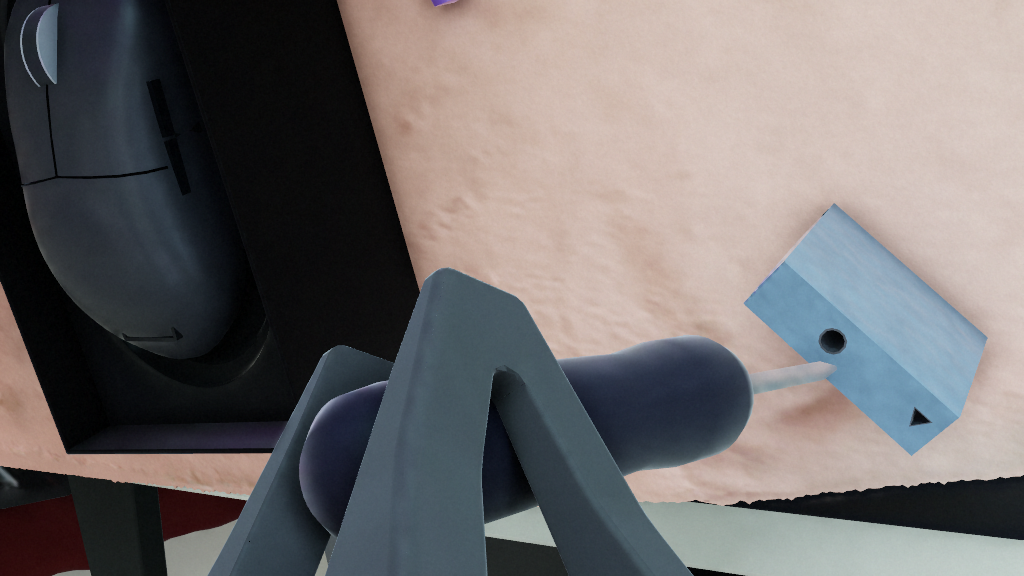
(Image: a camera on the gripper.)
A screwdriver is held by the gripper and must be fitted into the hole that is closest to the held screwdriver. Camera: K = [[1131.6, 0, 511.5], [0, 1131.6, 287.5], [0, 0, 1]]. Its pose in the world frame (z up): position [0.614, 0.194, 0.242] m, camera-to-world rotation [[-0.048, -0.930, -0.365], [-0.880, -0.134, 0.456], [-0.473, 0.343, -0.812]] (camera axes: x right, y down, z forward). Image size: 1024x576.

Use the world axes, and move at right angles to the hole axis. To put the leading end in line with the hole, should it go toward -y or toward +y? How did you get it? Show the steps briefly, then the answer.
Move to the right ≈ -3.9 mm, along [-0.05, -1.00, 0.00]
Move toward the bottom of the picture ≈ 0.9 mm, along [-1.00, 0.05, 0.00]
y: -3.9 × -1.0 + 0.9 × 0.05 = 3.9 mm
Answer: +y
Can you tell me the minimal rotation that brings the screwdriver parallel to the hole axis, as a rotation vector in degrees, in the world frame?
[11, -17, 0]
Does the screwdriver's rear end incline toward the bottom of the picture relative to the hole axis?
No
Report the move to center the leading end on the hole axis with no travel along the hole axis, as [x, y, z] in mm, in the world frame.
[-0.7, 3.9, 0.0]
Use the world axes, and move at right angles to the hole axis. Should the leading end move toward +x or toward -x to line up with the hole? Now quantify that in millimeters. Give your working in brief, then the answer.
Move to the right ≈ -3.9 mm, along [-0.05, -1.00, 0.00]
Move toward the bottom of the picture ≈ 0.9 mm, along [-1.00, 0.05, 0.00]
x: -3.9 × -0.05 + 0.9 × -1.0 = -0.7 mm
Answer: 0.7 mm -x
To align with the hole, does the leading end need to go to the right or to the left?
Left
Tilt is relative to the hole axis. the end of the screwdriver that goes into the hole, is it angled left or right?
right
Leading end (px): (834, 368)
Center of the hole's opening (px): (832, 341)
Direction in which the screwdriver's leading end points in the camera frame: [0.63, -0.03, 0.78]
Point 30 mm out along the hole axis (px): (796, 397)
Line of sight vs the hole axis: 27 deg
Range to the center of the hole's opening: 26.4 cm
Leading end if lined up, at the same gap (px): (815, 367)
